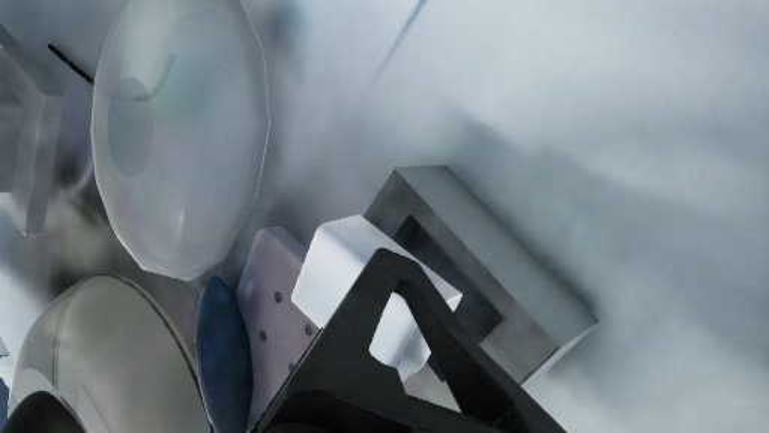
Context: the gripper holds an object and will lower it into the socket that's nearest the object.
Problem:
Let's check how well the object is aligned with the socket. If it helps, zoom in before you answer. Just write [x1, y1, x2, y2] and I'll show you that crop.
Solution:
[230, 80, 570, 420]
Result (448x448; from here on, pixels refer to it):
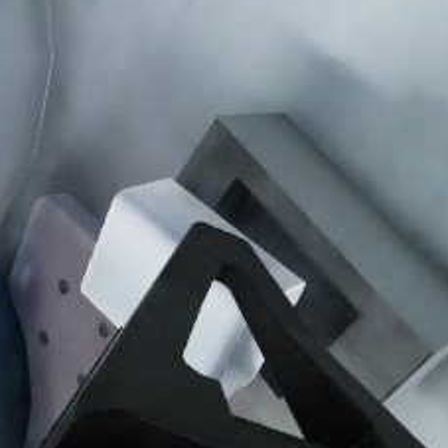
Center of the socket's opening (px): (258, 286)
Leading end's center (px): (213, 275)
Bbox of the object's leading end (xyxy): [133, 175, 307, 378]
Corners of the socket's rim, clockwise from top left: (237, 175), (361, 313), (279, 400), (173, 264)
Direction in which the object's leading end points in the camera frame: [0.60, -0.17, 0.78]
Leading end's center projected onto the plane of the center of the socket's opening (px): (223, 272)
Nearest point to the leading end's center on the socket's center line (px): (248, 290)
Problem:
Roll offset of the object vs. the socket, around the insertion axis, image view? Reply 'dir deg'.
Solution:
ccw 9.8
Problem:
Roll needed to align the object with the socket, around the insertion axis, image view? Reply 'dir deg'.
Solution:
cw 9.8
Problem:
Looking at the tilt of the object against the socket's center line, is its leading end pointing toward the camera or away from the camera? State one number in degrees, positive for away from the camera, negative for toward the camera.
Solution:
0.8
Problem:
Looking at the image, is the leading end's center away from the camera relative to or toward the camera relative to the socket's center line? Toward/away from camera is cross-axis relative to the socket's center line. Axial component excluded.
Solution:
Away
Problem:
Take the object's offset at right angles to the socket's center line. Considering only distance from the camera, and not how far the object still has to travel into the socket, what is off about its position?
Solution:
It is too far from the camera
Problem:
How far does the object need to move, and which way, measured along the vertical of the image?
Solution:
6 mm toward the bottom
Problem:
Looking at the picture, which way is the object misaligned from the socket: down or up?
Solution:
Up
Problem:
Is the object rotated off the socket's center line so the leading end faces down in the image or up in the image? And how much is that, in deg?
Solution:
Up, 5.1°
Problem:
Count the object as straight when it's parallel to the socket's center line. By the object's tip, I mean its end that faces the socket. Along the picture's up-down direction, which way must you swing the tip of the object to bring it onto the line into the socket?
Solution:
Downward
